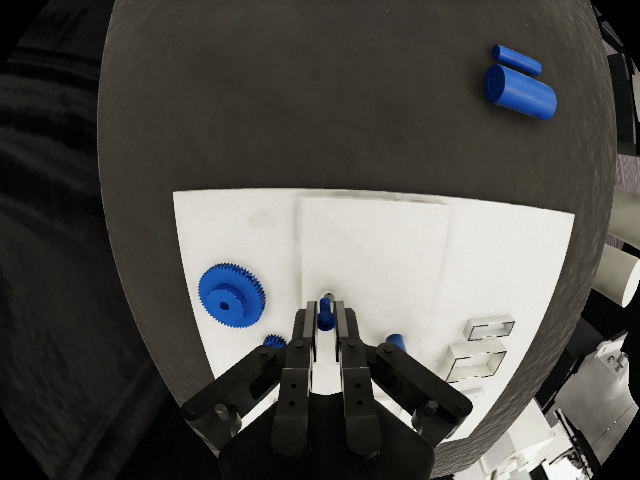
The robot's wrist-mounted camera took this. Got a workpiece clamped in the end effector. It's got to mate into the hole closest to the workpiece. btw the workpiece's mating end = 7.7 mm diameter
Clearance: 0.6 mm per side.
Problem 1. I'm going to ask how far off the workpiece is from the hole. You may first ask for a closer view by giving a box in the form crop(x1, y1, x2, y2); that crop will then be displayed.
crop(270, 270, 370, 370)
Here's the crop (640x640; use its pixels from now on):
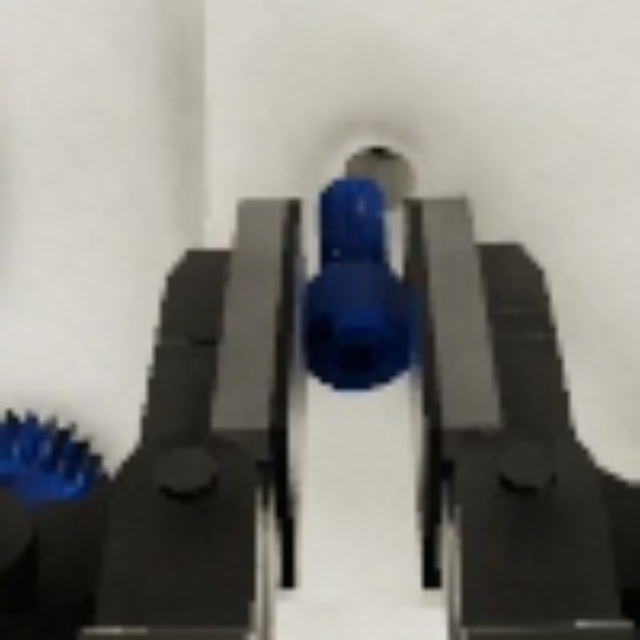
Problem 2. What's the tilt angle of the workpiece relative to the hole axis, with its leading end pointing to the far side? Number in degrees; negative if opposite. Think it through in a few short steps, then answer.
Leading end at [351, 201]
20 mm back along its center line: [355, 310]
If it were straight, that would be at [340, 301]
The difference has a component of 7.6 px to the far side
At about 7.54 px/mm, that's 7.6 / 7.54 = 1.0 mm
Its rear end leans asin(1.0 / 20) = 3° that way, so its leading end points to the near side
Answer: -3
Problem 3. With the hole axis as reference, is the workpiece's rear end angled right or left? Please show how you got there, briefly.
Leading end at [351, 201]
20 mm back along its center line: [355, 310]
If it were straight, that would be at [340, 301]
The difference has a component of 15.9 px right
At about 9.5 px/mm, that's 15.9 / 9.5 = 1.7 mm
Its rear end leans asin(1.7 / 20) = 5° that way, so its leading end points left
Answer: Right
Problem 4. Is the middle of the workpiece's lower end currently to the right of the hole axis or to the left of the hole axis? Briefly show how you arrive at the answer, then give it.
Leading end at [351, 201], hole at [377, 181]
Gap along the axis ≈ 4.3 mm
Pushed straight in, it lands at [353, 182]
Its miss has a component of 24.2 px left
Scale that way ≈ 8.45 px/mm
Offset = 24.2 / 8.45 = 2.9 mm
Answer: Left
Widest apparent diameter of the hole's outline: 76 px
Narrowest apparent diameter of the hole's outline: 64 px
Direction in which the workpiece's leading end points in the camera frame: [-0.01, -0.37, 0.93]
